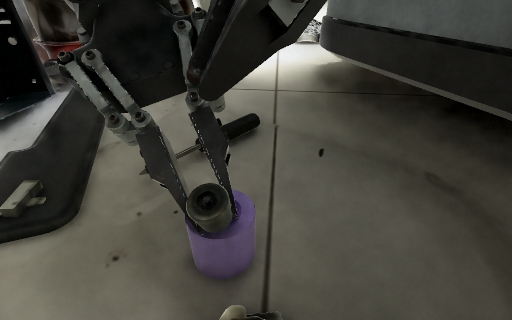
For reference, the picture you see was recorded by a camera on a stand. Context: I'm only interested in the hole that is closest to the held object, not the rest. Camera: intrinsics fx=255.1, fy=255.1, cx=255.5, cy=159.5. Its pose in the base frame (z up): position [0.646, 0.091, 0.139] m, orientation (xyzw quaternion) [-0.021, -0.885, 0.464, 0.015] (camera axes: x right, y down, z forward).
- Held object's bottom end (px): (216, 217)
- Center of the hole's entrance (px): (220, 211)
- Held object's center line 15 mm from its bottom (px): (208, 204)
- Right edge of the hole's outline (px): (241, 208)
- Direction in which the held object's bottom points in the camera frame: [0.11, 0.58, 0.80]
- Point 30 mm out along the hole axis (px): (216, 167)
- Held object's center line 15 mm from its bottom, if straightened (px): (213, 195)
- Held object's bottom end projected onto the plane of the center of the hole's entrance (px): (216, 221)

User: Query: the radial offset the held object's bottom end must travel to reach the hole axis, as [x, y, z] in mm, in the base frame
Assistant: [-1.6, -7.2, 0.0]

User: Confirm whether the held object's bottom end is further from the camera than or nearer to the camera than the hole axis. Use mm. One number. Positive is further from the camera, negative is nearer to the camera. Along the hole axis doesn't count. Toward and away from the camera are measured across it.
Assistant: -7

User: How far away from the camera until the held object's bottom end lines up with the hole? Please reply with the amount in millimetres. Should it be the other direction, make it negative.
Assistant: 7

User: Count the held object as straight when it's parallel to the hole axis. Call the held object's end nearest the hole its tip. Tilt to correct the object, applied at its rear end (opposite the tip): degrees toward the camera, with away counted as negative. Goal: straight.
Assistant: -18°

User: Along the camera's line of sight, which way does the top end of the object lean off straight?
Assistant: Toward the camera

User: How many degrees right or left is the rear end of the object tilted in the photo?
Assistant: 10° left.

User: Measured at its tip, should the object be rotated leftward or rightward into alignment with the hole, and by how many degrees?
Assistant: Leftward, 10°
